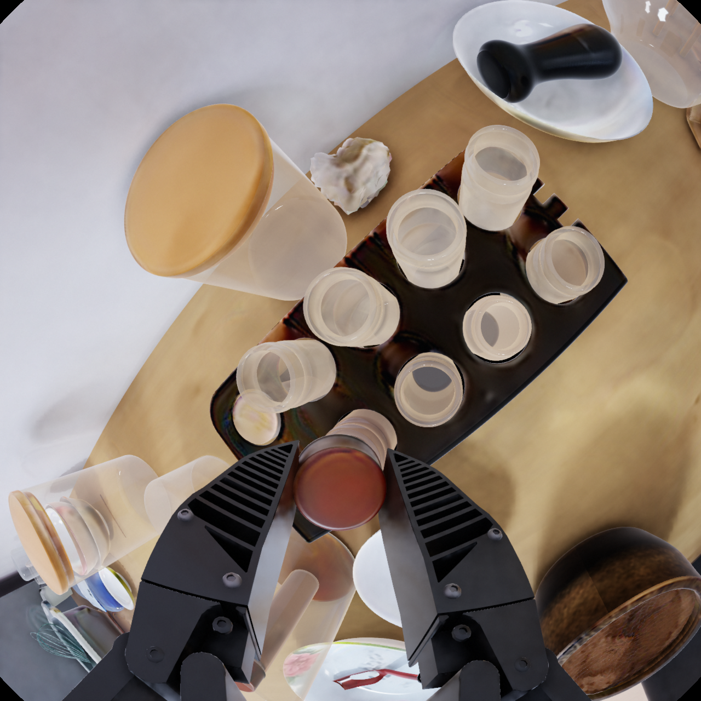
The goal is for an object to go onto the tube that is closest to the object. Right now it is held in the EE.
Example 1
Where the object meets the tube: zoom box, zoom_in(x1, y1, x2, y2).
zoom_in(280, 420, 410, 550)
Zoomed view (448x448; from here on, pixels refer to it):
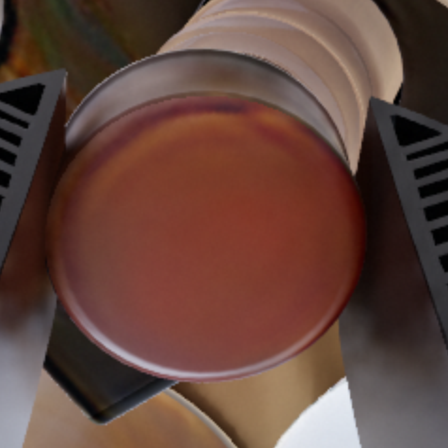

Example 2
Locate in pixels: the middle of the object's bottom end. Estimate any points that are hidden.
(201, 190)

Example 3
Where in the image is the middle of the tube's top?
(233, 143)

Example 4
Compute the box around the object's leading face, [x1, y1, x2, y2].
[51, 47, 350, 321]

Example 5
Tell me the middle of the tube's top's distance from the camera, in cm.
13.0 cm

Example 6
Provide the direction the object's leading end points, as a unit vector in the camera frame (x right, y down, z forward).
[-0.07, 0.01, 1.00]

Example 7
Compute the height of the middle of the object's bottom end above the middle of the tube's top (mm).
13 mm

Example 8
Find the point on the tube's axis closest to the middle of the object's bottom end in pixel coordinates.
(199, 186)

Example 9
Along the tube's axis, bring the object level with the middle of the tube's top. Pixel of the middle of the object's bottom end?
(235, 147)

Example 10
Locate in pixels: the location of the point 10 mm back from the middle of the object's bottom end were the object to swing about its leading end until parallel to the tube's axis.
(169, 230)

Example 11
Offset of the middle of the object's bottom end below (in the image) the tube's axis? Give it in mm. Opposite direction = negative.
0

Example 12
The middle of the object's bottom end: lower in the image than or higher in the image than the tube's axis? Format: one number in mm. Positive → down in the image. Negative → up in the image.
0

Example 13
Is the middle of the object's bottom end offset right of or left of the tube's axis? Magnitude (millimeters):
0 mm

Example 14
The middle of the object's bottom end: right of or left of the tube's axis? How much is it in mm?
0 mm

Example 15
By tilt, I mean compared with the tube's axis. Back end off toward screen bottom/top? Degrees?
Toward screen top, 3°

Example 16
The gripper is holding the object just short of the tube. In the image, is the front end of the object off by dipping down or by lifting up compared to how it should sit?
down
